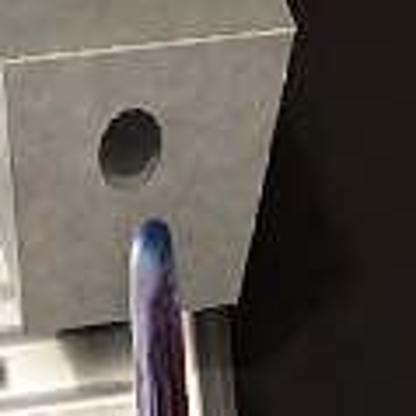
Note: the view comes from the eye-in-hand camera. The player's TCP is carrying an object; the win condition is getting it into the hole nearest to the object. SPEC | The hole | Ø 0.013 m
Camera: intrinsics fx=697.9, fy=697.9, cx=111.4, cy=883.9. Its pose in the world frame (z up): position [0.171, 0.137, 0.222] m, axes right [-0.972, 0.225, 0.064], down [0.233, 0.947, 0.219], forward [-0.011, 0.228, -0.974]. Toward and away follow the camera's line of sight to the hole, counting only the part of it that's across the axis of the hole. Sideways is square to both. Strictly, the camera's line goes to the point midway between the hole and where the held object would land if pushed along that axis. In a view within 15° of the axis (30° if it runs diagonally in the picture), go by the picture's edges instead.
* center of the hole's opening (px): (130, 152)
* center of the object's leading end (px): (152, 239)
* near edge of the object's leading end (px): (145, 217)
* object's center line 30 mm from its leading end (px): (160, 375)
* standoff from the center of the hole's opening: 18.7 mm
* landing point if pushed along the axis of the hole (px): (129, 166)
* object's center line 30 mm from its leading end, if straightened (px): (192, 365)
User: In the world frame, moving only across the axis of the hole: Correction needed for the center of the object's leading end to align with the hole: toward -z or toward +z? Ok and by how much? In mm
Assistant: +z, 2.0 mm
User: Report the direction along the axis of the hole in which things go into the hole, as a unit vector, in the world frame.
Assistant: [0.00, -0.91, -0.42]
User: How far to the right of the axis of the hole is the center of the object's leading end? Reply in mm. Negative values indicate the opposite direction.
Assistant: -1.1
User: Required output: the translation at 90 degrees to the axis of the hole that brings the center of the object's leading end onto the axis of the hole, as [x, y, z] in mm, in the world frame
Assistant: [-0.3, -0.9, 2.0]
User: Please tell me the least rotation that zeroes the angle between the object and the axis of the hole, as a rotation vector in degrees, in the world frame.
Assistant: [2, -5, 10]
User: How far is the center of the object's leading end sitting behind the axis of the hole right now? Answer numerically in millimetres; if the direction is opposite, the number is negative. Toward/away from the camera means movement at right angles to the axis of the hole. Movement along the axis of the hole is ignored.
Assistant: 2.0
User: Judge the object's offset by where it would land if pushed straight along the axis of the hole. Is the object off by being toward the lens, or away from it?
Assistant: Away from the lens, 2.0 mm.
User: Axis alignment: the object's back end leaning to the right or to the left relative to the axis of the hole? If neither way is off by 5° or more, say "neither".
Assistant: left
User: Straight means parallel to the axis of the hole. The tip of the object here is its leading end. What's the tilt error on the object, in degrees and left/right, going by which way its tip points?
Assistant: 11° right
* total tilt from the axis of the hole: 11°
